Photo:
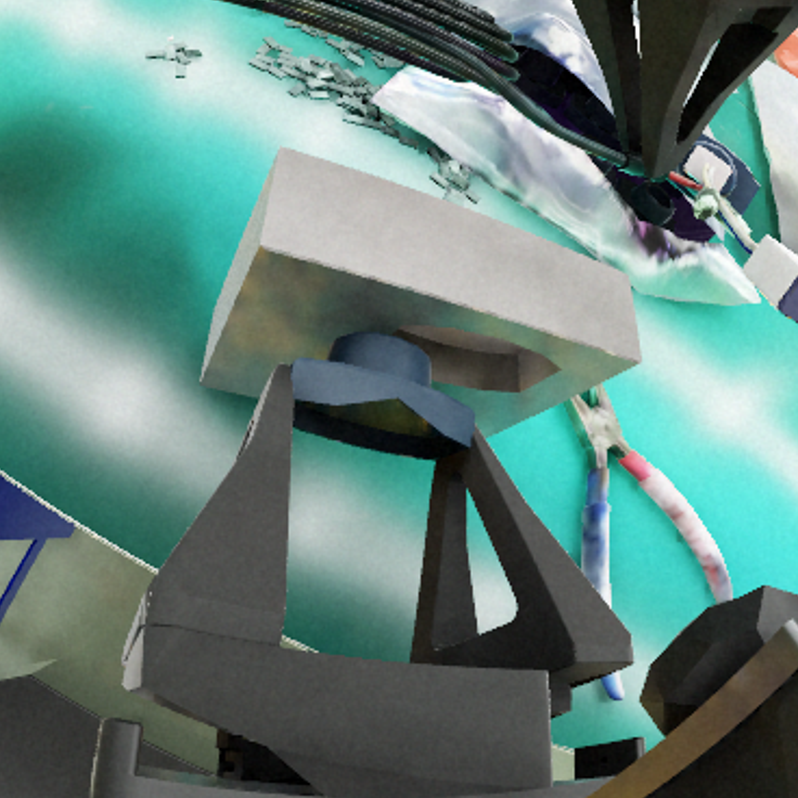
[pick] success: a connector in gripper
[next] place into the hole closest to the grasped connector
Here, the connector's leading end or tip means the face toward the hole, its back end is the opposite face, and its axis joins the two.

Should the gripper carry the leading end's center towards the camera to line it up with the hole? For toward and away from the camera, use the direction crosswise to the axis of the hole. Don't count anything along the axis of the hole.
No
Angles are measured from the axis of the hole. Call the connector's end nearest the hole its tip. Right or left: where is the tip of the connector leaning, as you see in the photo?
right
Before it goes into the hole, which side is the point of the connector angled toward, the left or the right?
It's angled toward the right.
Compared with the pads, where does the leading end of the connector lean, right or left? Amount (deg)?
Left, 0.1°
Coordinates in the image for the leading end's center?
x=381, y=351
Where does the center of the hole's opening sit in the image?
x=468, y=362
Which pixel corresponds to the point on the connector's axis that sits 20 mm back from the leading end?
x=371, y=420
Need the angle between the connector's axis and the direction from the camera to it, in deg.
65.3°
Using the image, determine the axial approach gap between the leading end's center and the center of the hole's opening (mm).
5 mm
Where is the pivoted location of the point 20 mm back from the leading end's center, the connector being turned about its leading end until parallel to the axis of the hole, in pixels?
x=377, y=420
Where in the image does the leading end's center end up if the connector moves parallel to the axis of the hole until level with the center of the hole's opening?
x=382, y=336
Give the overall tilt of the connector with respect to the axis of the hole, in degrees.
4.7°
